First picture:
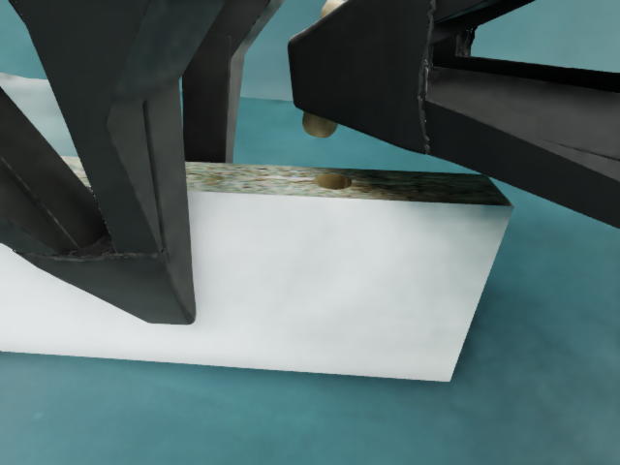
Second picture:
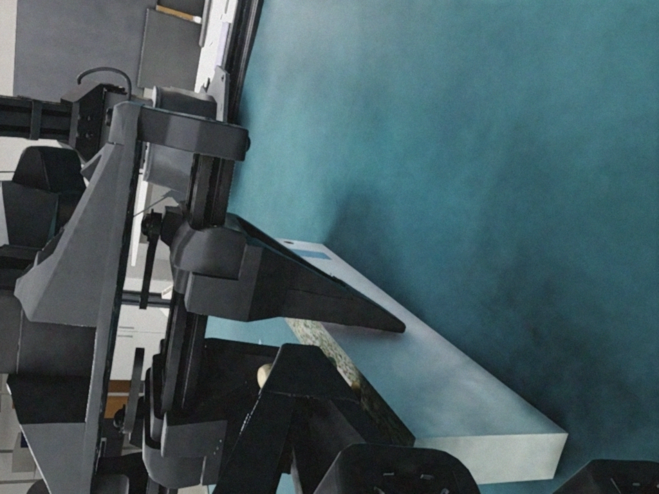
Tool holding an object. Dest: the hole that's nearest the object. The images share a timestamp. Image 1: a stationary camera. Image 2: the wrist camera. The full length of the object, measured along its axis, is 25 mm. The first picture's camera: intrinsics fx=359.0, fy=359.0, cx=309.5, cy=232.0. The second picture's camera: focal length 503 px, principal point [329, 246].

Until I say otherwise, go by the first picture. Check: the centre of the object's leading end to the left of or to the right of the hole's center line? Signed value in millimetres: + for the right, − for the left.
-3.7
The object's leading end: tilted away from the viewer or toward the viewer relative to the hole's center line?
away
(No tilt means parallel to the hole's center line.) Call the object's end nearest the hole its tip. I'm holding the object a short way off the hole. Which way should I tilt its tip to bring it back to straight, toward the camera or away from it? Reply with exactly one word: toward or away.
toward
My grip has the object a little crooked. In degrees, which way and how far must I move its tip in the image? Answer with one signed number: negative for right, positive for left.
-10°
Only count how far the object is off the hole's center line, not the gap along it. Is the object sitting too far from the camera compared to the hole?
Yes
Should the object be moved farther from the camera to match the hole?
No
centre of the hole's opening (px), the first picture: [332, 181]
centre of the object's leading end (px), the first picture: [317, 132]
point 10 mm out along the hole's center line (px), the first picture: [335, 135]
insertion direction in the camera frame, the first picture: [-0.02, 0.85, 0.53]
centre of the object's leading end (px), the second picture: [332, 366]
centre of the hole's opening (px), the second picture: [355, 393]
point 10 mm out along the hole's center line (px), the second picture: [327, 393]
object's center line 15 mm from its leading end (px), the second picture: [290, 373]
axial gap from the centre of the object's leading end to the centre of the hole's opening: 8.2 mm
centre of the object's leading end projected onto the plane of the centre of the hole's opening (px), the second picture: [355, 367]
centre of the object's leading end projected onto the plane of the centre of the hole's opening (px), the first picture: [316, 167]
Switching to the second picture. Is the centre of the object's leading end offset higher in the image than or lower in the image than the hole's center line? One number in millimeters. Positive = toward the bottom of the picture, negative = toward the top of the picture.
-8.2
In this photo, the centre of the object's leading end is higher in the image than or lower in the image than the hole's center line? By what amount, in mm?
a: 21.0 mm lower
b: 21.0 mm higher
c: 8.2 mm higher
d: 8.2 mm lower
c
